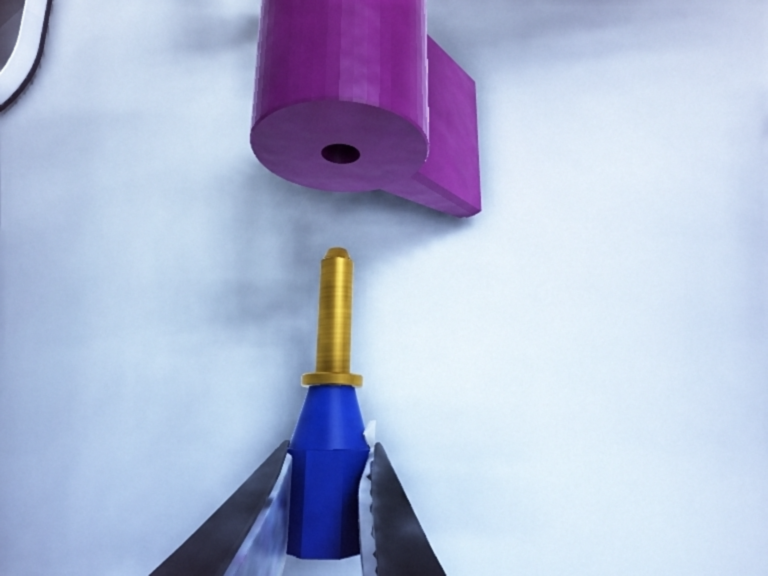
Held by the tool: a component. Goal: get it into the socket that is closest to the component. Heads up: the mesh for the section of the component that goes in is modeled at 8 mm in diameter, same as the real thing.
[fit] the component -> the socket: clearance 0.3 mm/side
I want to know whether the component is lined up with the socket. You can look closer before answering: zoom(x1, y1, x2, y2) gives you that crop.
zoom(170, 120, 490, 440)
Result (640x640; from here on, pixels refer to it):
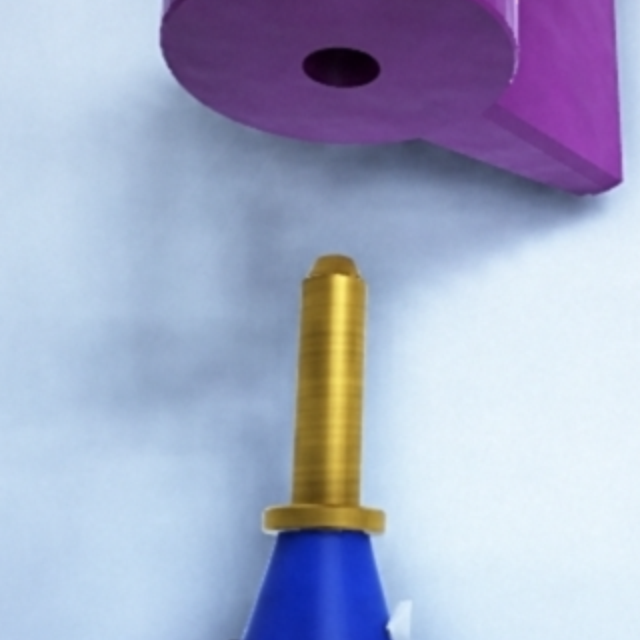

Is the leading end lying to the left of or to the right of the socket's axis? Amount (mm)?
0.0 mm

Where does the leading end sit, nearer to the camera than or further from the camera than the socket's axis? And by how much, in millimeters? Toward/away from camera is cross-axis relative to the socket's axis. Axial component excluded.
15.6 mm further

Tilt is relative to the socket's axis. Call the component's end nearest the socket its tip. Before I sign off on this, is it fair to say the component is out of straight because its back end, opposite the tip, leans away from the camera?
No

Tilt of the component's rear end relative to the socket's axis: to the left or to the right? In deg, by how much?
1 deg left

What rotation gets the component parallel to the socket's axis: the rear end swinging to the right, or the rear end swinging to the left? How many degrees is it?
1 deg right
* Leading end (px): [335, 259]
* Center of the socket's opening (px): [341, 68]
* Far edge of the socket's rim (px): [340, 87]
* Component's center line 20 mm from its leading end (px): [328, 420]
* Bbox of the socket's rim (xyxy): [302, 47, 380, 87]
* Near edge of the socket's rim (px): [342, 47]
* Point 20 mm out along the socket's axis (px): [336, 237]
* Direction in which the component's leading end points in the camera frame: [0.01, -0.96, 0.27]
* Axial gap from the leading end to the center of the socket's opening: 17.2 mm
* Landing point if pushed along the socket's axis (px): [339, 131]
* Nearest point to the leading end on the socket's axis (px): [337, 213]
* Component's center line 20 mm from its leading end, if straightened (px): [330, 421]
